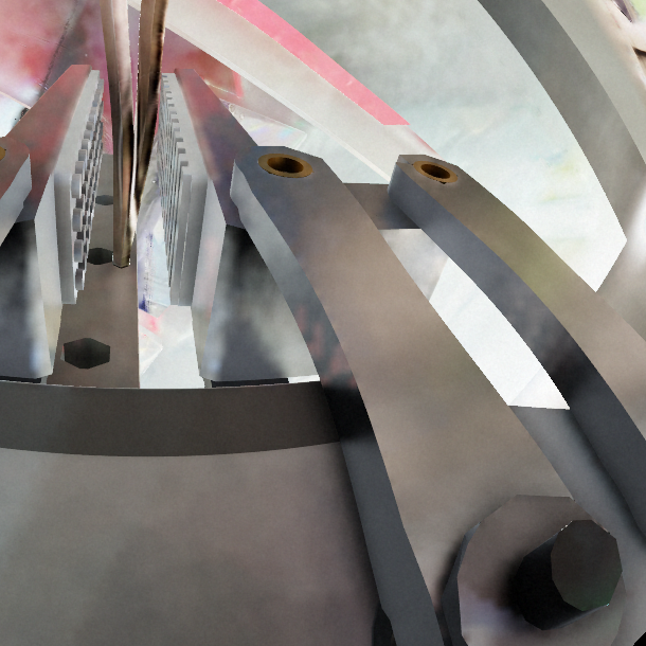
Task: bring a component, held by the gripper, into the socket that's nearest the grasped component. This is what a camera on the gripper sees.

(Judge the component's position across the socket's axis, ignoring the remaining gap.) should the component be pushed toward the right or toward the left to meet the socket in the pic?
toward the left

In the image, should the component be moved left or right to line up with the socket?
Left

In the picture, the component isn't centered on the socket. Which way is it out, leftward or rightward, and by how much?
Rightward, 6.6 mm

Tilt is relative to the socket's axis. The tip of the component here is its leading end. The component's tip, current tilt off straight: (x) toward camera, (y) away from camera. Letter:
y

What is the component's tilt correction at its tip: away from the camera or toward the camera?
The tip needs 10° toward the camera.

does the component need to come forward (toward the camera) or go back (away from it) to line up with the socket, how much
back, 5.8 mm
